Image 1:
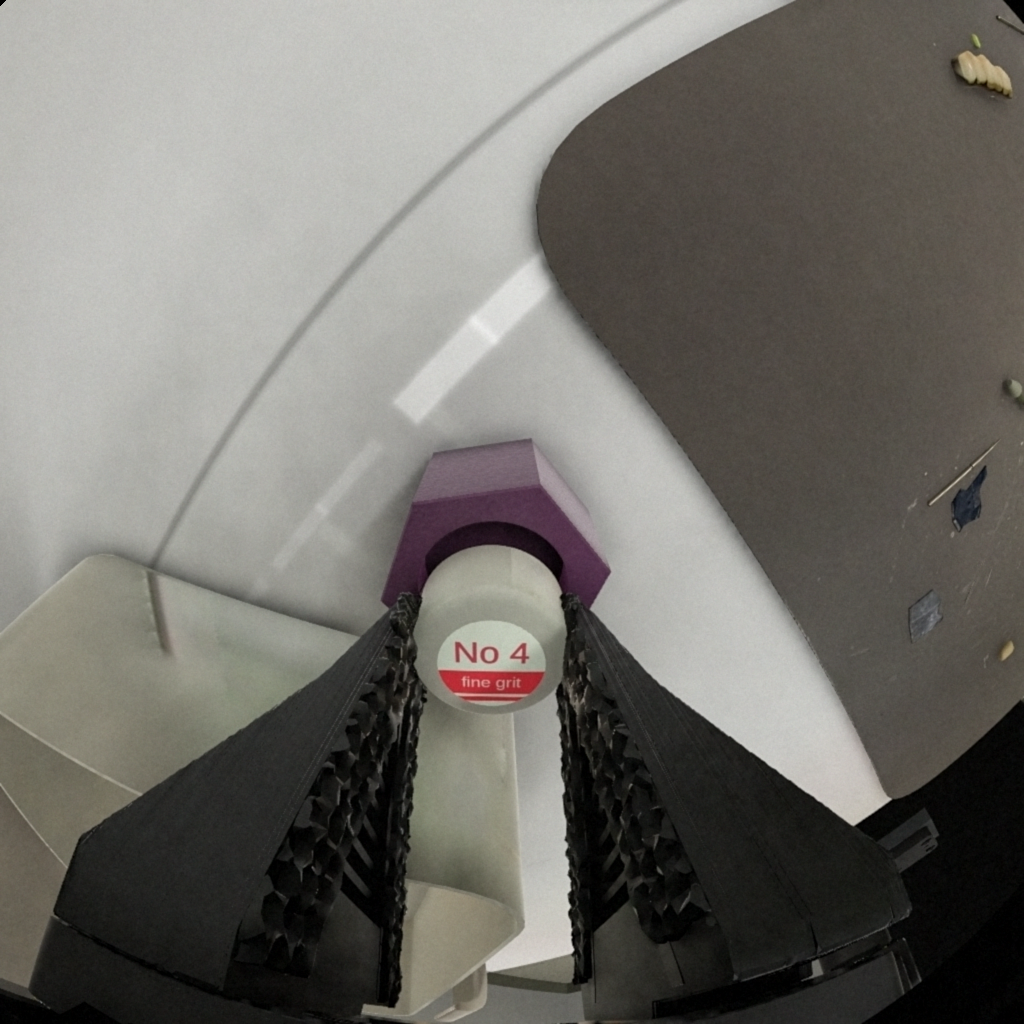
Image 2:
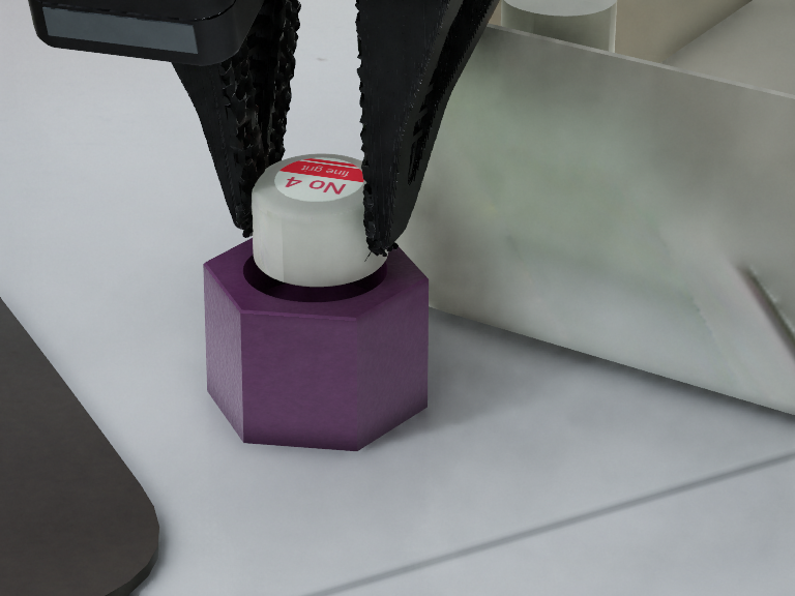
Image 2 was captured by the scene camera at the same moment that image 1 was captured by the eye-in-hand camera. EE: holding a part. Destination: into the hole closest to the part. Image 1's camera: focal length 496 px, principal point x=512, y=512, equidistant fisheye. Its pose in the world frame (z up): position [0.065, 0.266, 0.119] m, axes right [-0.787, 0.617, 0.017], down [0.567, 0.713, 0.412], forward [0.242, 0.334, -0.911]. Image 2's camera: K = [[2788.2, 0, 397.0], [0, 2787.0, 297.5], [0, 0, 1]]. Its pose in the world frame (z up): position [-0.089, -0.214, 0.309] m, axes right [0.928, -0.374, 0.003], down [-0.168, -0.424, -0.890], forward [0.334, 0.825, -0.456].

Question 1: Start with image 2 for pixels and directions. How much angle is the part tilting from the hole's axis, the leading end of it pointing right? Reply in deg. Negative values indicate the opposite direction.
1

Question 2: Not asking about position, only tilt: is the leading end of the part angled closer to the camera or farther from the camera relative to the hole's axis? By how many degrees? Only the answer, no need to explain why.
4° farther

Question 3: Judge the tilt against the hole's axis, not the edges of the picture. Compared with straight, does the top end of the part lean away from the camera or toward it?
toward

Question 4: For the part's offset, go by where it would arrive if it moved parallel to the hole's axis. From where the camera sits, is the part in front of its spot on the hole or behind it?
behind

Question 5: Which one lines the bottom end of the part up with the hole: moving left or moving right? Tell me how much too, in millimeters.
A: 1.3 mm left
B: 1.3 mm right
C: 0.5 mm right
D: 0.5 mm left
A

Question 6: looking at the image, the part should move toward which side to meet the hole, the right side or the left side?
the left side
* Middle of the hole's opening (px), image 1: x=493, y=589
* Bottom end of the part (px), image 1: x=492, y=609
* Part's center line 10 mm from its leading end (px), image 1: x=491, y=635
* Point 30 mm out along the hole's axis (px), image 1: x=490, y=688
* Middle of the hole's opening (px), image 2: x=315, y=269
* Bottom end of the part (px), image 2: x=320, y=252
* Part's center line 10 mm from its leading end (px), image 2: x=319, y=213
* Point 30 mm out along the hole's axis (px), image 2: x=313, y=146
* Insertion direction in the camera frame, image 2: [0.00, 0.89, 0.46]
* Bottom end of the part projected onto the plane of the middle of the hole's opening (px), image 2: x=321, y=263
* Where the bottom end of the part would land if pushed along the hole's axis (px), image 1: x=492, y=602

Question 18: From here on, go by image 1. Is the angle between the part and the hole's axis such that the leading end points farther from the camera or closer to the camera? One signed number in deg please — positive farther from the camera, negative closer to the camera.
4

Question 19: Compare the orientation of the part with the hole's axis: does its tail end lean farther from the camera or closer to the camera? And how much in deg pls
4° closer
